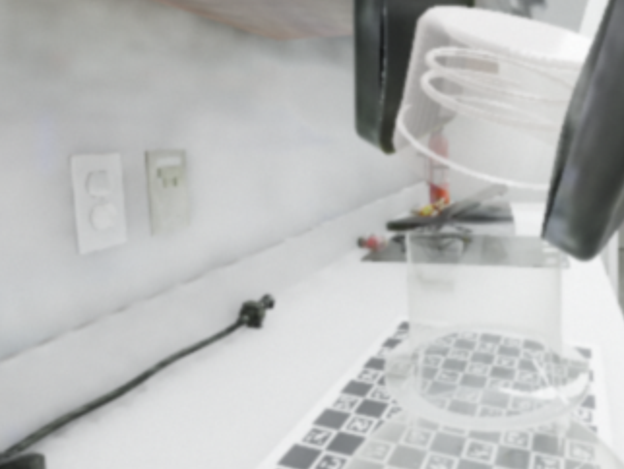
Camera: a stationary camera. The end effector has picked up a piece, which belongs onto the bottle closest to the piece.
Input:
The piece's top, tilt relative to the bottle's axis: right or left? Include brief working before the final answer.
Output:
Bottom at [490, 156]
10 mm back along its center line: [508, 96]
If it were straight, that would be at [489, 92]
The difference has a component of 18.0 px right
At about 6.69 px/mm, that's 18.0 / 6.69 = 2.7 mm
Its top leans asin(2.7 / 10) = 16° that way, so its bottom points left
Answer: right

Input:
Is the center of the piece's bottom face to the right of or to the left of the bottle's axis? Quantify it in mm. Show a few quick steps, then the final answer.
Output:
Bottom at [490, 156], bottle at [484, 352]
Gap along the axis ≈ 30.4 mm
Pushed straight on, it lands at [494, 344]
Its miss has a component of 9.7 px right
Scale that way ≈ 6.36 px/mm
Offset = 9.7 / 6.36 = 1.5 mm
Answer: right, 1.5 mm

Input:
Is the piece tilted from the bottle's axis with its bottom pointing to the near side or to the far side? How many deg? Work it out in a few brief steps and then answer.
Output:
If it were straight, the piece would be seen about 87° from end-on
It's seen about 67° from end-on
Its top leans 87 - 67 = 20° to the near side, so its bottom points to the far side
Answer: far side, 20 degrees

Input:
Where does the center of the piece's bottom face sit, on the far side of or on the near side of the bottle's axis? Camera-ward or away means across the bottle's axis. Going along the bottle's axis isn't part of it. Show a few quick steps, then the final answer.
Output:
Bottom at [490, 156], bottle at [484, 352]
Gap along the axis ≈ 30.4 mm
Pushed straight on, it lands at [494, 344]
Its miss has a component of 8.1 px to the far side
Scale that way ≈ 2.78 px/mm
Offset = 8.1 / 2.78 = 2.9 mm
Answer: far side
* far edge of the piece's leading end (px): [497, 124]
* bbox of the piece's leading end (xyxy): [393, 116, 588, 211]
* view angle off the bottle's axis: 65 degrees
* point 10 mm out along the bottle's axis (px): [483, 289]
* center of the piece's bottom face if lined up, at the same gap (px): [480, 158]
